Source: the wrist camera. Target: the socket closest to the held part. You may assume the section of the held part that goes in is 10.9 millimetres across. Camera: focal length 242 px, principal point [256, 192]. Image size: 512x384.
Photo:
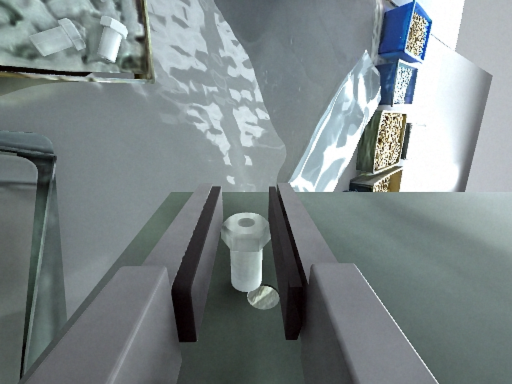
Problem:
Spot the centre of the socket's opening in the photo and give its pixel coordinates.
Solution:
[263, 296]
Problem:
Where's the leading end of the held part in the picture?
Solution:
[246, 281]
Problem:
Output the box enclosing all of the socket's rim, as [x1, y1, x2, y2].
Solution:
[247, 283, 279, 309]
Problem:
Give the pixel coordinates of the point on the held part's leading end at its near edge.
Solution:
[245, 293]
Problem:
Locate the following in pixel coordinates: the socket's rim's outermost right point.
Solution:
[279, 296]
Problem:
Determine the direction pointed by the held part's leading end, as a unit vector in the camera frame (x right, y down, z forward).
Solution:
[-0.01, 0.92, 0.40]
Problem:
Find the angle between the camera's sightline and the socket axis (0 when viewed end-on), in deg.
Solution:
43°
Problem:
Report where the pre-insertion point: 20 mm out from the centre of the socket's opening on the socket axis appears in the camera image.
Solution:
[264, 249]
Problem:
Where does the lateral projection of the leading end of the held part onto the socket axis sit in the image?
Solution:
[263, 292]
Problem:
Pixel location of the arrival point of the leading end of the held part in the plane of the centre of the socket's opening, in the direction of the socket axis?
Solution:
[246, 285]
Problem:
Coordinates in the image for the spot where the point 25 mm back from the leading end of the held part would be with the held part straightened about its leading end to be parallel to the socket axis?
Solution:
[245, 222]
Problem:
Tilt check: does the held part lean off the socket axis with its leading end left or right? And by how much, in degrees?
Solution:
left, 1°
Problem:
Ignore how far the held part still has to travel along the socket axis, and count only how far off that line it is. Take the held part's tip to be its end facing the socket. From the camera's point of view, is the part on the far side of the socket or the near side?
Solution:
The far side
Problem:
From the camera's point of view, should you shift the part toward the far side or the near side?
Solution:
The near side
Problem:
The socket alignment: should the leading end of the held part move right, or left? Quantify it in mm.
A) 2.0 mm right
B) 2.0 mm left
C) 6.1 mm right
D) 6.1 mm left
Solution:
C
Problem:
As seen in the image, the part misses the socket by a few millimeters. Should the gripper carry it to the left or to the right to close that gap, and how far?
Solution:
To the right, 6.1 mm
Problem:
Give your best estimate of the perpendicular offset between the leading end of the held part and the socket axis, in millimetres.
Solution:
7.8 mm
